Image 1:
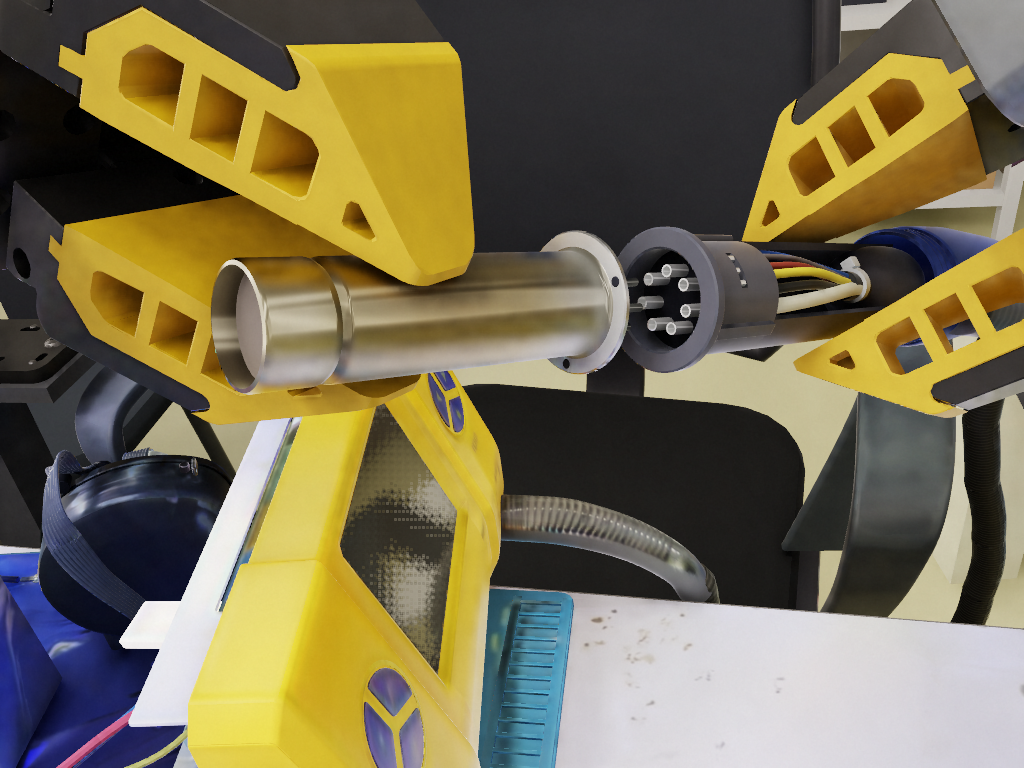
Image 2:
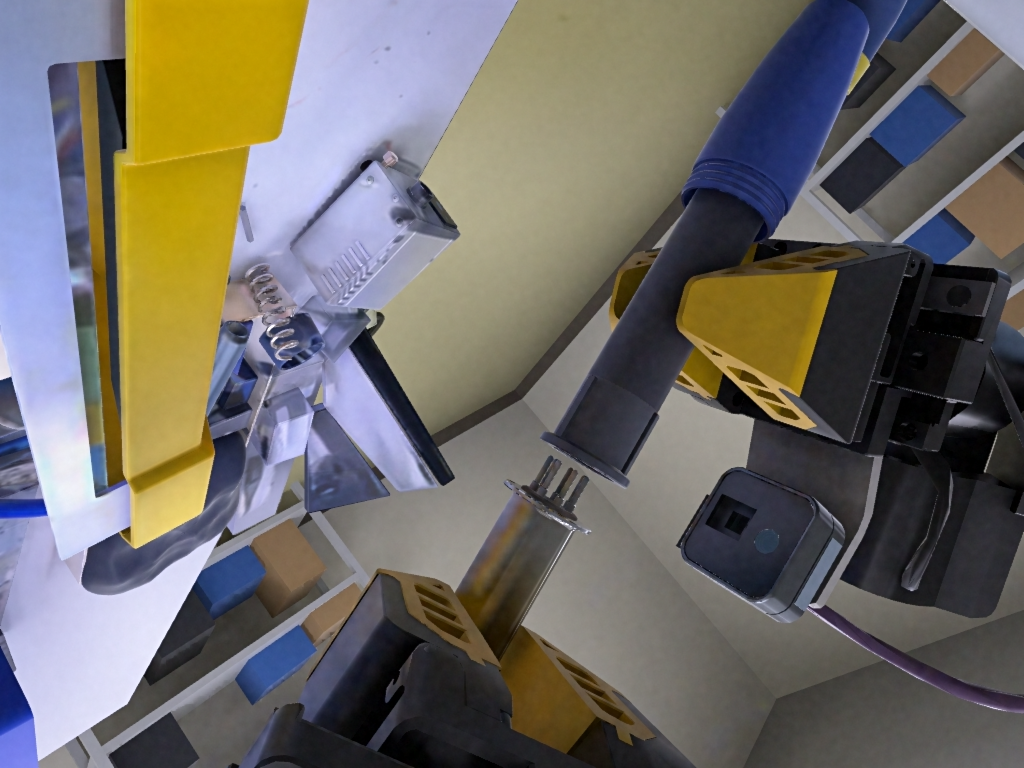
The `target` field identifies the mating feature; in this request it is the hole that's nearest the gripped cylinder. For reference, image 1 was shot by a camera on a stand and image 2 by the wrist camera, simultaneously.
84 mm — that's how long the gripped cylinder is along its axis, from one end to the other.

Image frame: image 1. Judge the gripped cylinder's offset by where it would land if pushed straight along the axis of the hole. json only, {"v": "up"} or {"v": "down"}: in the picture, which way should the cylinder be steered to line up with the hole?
{"v": "down"}
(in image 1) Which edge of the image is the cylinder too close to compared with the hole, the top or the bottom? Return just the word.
top
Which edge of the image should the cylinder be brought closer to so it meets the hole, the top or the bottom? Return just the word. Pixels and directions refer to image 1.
bottom
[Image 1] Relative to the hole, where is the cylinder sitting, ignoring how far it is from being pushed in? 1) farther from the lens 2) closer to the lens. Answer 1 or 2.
1
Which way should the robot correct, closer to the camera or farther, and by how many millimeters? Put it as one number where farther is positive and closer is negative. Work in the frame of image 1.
-8.2 mm
